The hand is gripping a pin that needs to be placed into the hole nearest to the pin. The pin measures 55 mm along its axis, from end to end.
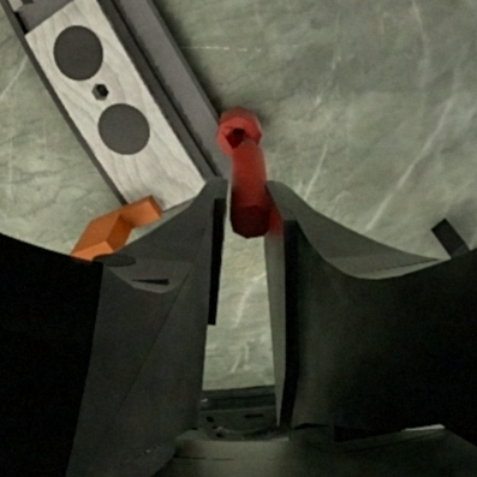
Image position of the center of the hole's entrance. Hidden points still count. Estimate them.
x=238, y=137

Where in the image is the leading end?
x=248, y=142

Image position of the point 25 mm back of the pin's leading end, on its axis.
x=249, y=172

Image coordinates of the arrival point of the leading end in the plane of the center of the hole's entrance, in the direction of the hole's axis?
x=248, y=141

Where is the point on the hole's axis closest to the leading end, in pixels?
x=238, y=138

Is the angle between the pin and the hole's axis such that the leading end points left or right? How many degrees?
0°

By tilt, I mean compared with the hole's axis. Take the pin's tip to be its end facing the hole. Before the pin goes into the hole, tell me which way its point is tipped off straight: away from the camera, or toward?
Toward

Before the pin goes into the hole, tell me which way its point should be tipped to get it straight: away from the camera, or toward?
Away
